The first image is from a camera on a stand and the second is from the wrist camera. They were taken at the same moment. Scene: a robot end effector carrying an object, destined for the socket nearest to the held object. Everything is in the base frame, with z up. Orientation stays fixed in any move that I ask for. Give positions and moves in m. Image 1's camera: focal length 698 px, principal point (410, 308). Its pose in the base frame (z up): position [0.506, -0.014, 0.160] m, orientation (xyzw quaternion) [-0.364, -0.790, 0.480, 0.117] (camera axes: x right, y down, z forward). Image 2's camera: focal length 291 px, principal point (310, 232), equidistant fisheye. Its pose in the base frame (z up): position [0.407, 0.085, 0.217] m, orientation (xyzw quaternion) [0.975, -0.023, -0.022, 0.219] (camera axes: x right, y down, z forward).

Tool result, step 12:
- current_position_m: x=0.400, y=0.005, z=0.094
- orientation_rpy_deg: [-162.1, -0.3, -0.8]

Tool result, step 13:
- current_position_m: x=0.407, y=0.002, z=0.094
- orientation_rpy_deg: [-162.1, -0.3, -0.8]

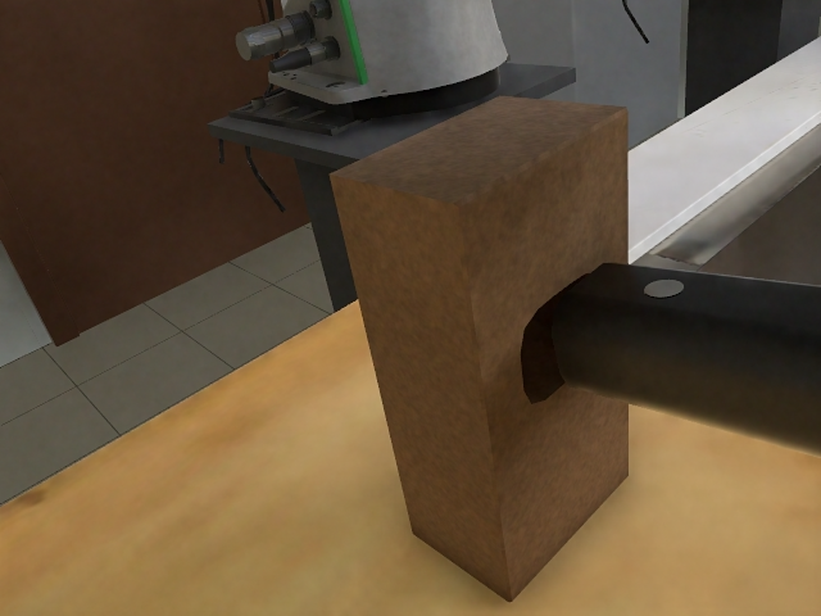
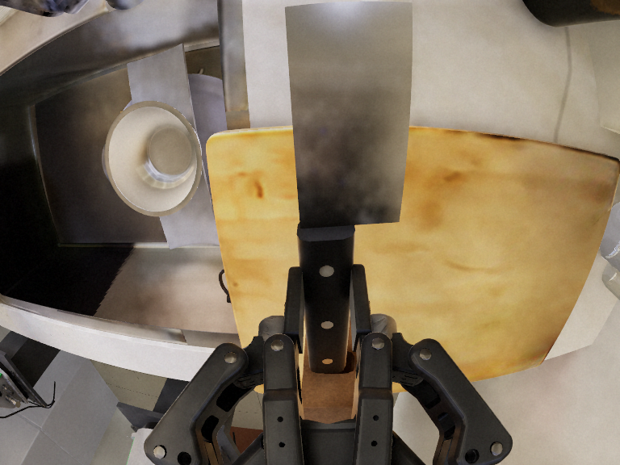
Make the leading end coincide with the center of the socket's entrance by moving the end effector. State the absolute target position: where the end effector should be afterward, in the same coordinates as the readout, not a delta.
x=0.413, y=0.000, z=0.094
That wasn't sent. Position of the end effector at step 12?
x=0.400, y=0.005, z=0.094
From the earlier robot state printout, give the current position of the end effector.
x=0.407, y=0.002, z=0.094
